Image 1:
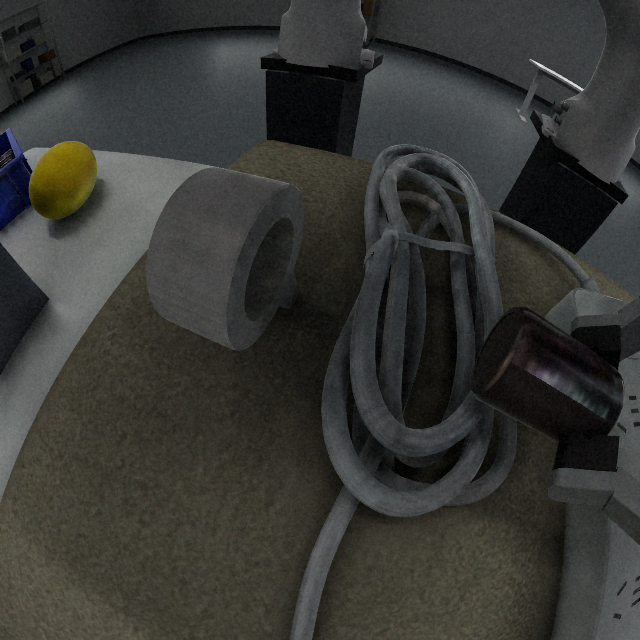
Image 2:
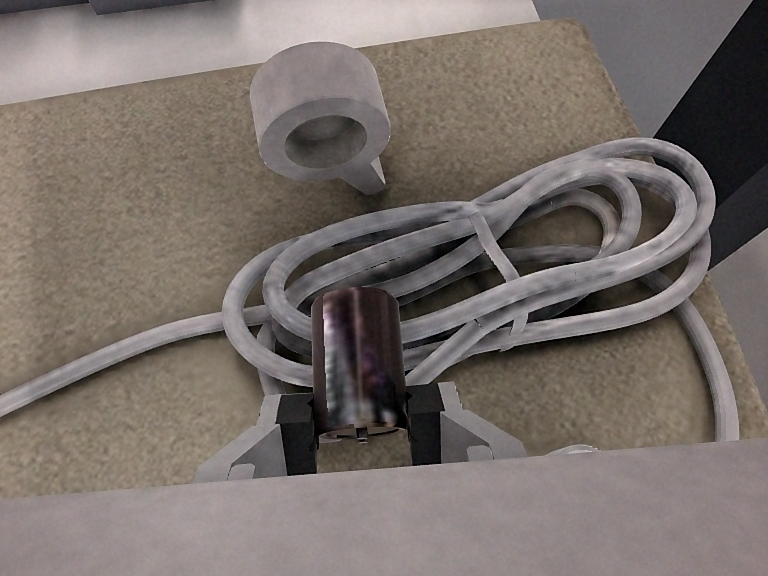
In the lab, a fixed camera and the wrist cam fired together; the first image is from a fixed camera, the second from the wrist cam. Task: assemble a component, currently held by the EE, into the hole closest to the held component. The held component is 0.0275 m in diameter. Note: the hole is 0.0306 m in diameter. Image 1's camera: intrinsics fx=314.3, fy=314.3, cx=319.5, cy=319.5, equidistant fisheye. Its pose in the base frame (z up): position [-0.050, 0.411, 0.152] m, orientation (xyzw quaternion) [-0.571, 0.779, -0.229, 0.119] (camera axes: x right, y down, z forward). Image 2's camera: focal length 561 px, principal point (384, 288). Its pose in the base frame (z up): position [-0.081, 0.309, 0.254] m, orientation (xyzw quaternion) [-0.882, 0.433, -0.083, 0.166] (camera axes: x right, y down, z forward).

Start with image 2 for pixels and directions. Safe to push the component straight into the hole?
Not yet. Swing the component's tail end 8.3° right, pivoting on its leading end. Shift the component 2.1 mm right and 5.2 mm farther from the camera. Then slide it straight in.
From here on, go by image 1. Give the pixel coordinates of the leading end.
(495, 349)
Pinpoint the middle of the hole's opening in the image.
(271, 270)
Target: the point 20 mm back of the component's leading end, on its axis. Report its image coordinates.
(549, 381)
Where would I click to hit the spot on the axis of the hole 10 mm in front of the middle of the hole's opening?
(304, 281)
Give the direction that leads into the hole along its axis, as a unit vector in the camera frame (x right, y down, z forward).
[-0.93, -0.35, 0.12]
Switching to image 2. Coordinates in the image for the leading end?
(354, 301)
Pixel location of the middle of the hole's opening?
(326, 143)
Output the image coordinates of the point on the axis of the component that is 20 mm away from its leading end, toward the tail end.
(358, 363)
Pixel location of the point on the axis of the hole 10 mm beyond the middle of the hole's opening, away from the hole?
(331, 166)
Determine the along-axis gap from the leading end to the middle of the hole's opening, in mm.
64.4
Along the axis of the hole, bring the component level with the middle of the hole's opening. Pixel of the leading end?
(318, 135)
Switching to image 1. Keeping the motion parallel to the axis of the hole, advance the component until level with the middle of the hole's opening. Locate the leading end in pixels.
(266, 264)
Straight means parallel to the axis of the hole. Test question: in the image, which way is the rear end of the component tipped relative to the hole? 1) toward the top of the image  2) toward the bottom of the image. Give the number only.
2
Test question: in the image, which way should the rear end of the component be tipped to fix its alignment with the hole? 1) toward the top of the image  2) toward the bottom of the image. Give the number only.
1
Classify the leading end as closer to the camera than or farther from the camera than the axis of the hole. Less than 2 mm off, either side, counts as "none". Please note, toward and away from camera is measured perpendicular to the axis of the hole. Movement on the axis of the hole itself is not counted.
Closer
